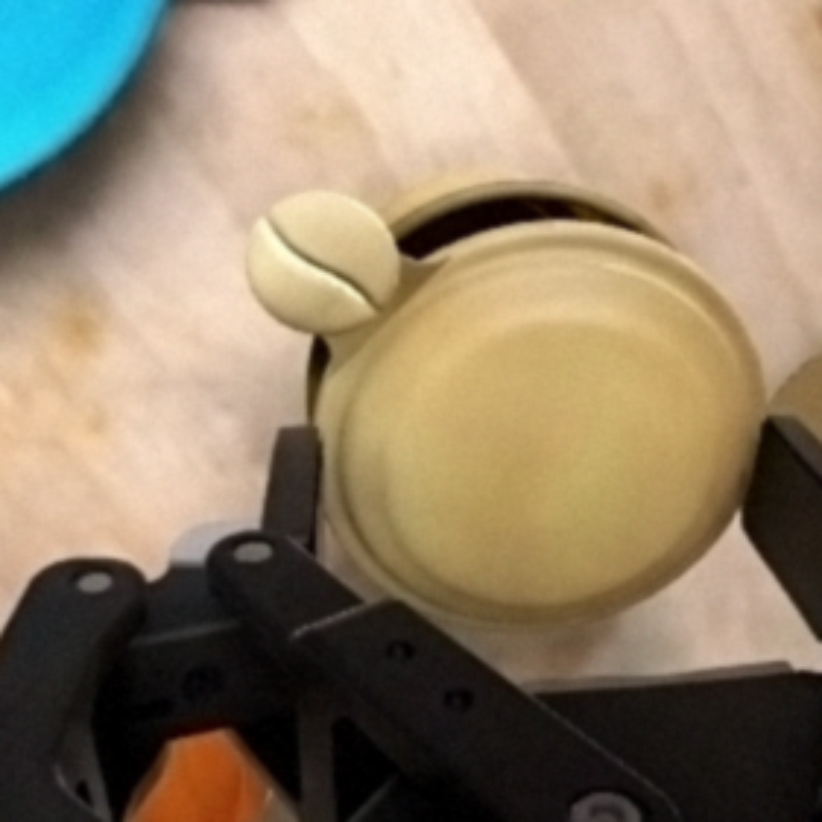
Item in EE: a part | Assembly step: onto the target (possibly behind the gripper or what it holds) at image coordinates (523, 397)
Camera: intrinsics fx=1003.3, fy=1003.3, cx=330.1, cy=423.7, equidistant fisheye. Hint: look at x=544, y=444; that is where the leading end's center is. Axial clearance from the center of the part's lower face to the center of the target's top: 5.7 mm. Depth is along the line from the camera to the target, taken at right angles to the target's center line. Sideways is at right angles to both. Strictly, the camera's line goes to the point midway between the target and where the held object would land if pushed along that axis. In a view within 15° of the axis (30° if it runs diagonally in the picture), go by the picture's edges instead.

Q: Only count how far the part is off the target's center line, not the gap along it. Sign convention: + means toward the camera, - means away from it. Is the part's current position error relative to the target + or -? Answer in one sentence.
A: The error is -.
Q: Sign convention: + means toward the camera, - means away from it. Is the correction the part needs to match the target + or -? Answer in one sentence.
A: The correction is +.
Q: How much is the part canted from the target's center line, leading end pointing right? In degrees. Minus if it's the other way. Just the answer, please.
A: 3
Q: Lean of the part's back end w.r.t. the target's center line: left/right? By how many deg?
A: 3 degrees left
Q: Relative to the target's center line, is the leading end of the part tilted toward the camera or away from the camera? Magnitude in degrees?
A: 4 degrees toward
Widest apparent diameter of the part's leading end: 460 px
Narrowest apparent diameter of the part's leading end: 394 px
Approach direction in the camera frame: [-0.01, -0.39, 0.92]
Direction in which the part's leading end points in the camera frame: [0.01, -0.48, 0.88]
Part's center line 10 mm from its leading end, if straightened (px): x=557, y=472
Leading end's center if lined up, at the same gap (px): x=529, y=411
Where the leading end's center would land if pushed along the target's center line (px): x=537, y=430
